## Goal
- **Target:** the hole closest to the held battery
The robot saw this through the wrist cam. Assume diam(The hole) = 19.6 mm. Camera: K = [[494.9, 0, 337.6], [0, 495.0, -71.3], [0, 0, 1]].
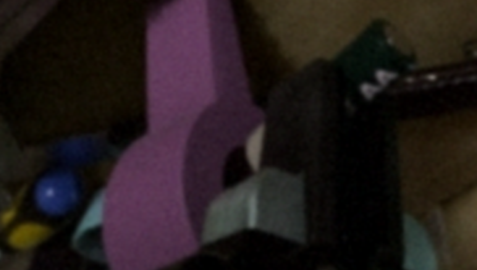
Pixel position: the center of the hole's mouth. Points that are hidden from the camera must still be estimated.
(248, 182)

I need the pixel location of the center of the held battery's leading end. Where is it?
(263, 160)

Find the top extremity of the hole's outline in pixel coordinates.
(238, 145)

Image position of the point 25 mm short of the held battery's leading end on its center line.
(326, 104)

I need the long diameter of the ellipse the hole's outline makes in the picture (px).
79

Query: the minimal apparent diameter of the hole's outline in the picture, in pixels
49

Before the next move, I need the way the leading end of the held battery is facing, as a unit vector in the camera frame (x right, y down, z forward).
[-0.66, 0.69, 0.29]

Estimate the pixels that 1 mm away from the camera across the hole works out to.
2.5

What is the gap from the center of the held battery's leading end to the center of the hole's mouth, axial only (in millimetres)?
9

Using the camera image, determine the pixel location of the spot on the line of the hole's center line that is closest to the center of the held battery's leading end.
(274, 172)

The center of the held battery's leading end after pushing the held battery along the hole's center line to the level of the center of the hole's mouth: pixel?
(237, 171)

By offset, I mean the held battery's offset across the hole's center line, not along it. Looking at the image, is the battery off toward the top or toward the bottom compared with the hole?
It's off toward the top of the image.

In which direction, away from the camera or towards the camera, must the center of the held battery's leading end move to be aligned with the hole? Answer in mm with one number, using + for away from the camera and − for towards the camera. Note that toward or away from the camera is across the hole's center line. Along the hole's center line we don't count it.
3

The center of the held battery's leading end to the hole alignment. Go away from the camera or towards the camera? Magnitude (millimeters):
3 mm away

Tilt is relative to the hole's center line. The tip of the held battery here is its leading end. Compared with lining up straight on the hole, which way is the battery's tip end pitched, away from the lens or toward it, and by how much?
Away from the lens, 3.6°

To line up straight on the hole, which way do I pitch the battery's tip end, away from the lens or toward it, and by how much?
Toward the lens, 3.6°

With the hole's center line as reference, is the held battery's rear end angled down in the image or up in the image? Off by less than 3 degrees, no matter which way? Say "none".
Up
